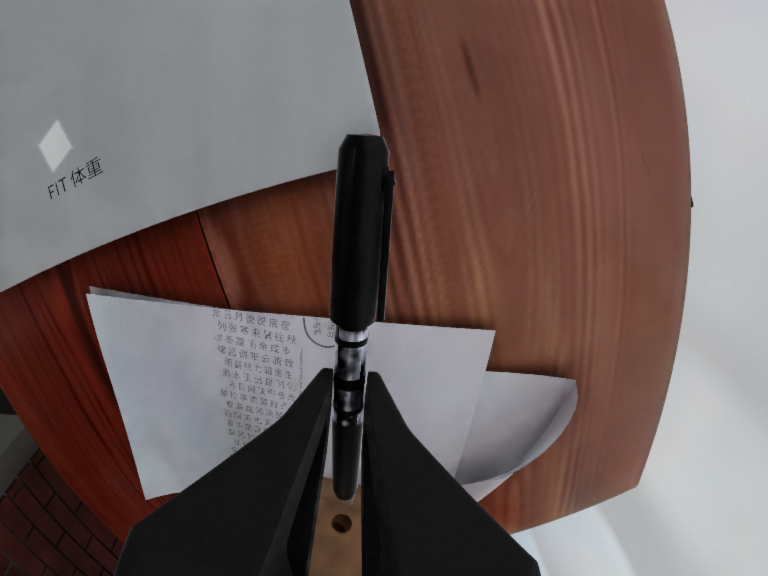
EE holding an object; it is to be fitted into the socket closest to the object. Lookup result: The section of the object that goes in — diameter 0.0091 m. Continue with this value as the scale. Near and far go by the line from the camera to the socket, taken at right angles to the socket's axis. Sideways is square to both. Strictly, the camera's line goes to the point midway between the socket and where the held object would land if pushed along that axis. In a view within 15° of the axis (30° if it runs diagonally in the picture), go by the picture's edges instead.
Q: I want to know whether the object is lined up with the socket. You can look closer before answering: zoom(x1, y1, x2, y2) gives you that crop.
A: zoom(290, 460, 390, 560)
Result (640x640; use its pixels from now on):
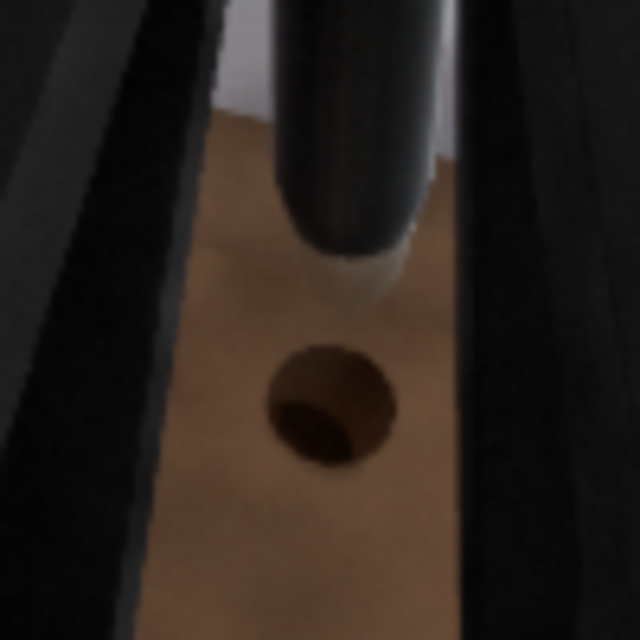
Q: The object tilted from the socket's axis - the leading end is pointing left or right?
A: right
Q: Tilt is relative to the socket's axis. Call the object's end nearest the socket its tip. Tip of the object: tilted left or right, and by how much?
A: Right by 16°
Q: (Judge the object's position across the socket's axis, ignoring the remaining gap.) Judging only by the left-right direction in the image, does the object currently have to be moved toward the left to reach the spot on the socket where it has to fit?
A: No
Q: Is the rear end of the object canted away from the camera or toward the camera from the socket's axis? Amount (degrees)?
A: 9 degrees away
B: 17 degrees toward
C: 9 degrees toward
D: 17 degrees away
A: A
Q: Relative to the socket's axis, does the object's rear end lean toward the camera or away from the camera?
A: away
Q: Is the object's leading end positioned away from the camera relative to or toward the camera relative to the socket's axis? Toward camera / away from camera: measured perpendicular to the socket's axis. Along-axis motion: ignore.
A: toward
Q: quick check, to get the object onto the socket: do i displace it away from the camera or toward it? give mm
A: away from the camera, 1.5 mm
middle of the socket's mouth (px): (331, 404)
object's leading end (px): (348, 328)
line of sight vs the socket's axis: 17 degrees
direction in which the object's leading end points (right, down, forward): [-0.09, 0.91, 0.41]
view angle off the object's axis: 31 degrees
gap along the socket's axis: 22.1 mm
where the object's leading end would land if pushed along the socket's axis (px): (296, 404)
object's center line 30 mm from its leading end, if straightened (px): (441, 189)
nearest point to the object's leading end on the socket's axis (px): (386, 329)
